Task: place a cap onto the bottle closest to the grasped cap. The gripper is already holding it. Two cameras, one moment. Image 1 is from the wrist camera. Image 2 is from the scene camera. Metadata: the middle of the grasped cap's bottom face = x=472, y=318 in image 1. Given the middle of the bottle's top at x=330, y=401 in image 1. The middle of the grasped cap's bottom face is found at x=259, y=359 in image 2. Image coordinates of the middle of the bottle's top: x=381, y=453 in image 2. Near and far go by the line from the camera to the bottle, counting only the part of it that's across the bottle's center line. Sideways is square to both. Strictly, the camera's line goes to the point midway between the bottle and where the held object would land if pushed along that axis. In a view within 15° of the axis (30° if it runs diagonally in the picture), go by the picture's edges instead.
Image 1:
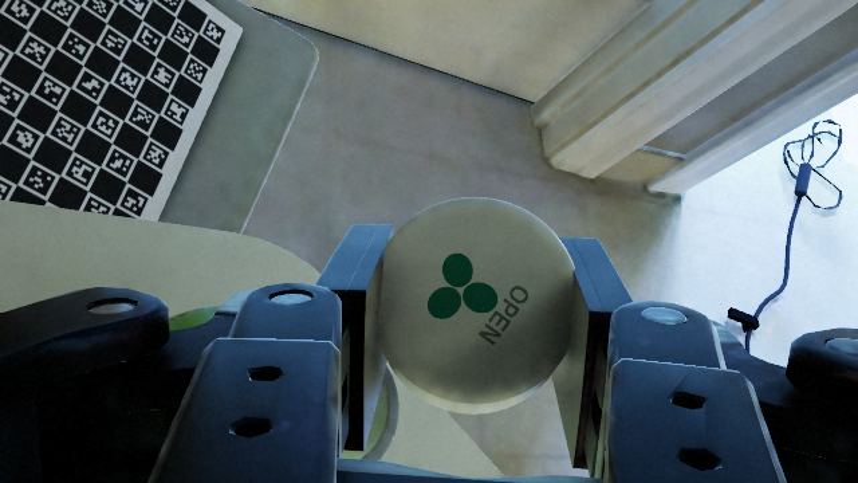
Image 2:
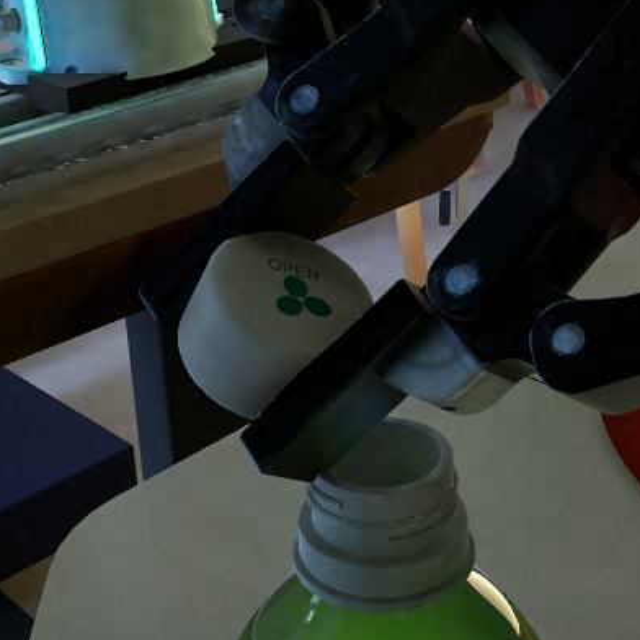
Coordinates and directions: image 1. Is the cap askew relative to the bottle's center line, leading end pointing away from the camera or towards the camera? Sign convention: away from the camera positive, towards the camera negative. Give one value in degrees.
28
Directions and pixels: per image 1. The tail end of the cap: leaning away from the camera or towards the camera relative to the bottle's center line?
towards
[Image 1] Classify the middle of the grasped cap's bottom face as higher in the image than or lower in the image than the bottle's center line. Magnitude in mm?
0.5 mm higher
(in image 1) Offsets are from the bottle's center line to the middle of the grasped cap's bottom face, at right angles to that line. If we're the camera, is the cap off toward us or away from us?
away from us
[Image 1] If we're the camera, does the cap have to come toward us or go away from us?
toward us
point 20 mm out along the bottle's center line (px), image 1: x=380, y=373
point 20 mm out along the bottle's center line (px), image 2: x=378, y=351
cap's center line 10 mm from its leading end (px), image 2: x=280, y=320
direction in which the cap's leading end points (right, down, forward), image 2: [-0.39, 0.70, 0.60]
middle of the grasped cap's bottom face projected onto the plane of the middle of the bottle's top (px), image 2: x=265, y=442
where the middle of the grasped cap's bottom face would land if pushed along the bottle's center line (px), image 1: x=425, y=345
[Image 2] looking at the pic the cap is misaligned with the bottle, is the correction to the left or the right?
to the right
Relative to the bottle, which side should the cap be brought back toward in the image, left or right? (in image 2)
Right
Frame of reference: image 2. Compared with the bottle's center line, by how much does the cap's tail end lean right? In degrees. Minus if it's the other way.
24
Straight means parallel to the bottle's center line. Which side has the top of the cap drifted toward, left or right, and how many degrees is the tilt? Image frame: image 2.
Right, 24°
